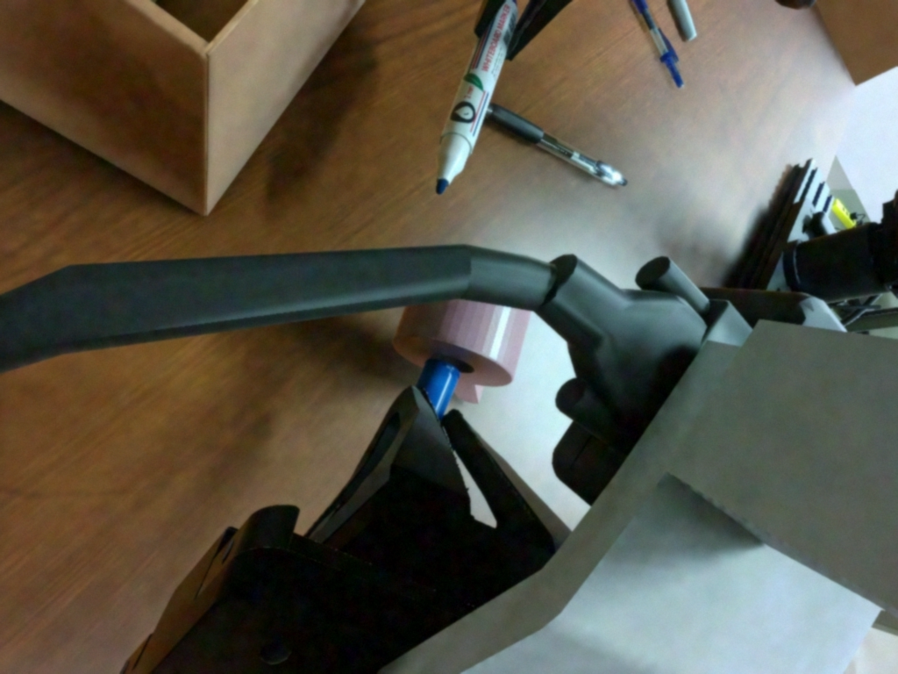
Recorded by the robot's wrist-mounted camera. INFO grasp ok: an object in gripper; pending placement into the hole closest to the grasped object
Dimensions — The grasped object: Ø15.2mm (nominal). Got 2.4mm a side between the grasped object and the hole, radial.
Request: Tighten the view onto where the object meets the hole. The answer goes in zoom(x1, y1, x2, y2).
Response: zoom(390, 310, 500, 420)
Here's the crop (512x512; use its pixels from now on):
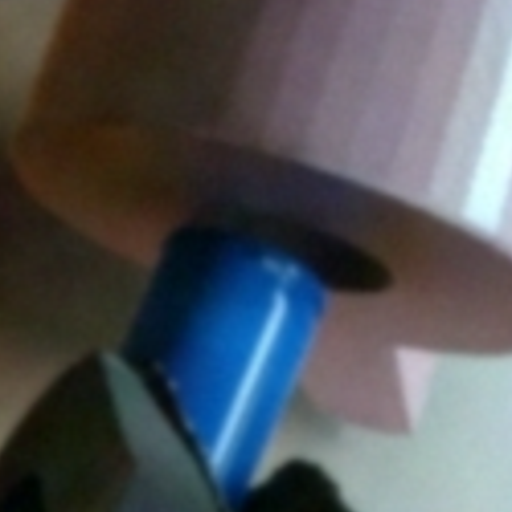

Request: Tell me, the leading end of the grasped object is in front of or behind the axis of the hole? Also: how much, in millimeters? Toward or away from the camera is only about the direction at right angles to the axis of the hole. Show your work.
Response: Leading end at (245, 271), hole at (285, 250)
Gap along the axis ≈ 4.0 mm
Pushed straight in, it lands at (259, 228)
Its miss has a component of 12.8 px toward the viewer
Scale that way ≈ 3.04 px/mm
Offset = 12.8 / 3.04 = 4.2 mm
Final answer: In front, 4.2 mm

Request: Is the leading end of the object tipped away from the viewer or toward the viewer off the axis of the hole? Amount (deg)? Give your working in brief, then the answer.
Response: Leading end at (245, 271)
10 mm back along its center line: (202, 372)
If it were straight, that would be at (209, 379)
The difference has a component of 2.8 px toward the viewer
At about 2.3 px/mm, that's 2.8 / 2.3 = 1.2 mm
Its back end leans asin(1.2 / 10) = 7° that way, so its leading end points away from the viewer
Final answer: Away, 7°
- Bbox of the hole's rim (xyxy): [178, 204, 393, 293]
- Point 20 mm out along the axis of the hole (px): (216, 463)
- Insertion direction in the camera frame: [0.30, -0.90, 0.32]
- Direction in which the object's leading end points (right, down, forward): [0.36, -0.83, 0.43]
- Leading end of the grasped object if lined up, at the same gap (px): (272, 292)
